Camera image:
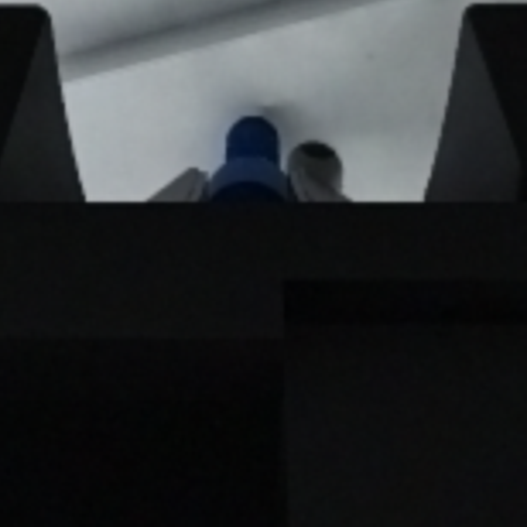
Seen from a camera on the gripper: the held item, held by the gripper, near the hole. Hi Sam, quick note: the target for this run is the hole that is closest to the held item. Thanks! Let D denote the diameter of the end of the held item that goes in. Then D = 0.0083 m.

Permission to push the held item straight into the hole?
Not yet. Swing the held item's tail end 5° left and 3° farther from the camera, pivoting on its leading end. Shift the held item 10.2 mm right and 2.9 mm farther from the camera. Then guide it straight in.

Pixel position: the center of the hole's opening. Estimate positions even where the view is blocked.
(314,171)

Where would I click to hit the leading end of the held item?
(252,141)

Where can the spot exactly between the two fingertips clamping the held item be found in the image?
(243,197)

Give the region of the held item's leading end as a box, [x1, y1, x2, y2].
[226, 114, 279, 168]

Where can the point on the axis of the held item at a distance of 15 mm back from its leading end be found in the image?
(249,186)

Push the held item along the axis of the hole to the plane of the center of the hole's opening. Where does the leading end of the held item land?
(254,135)
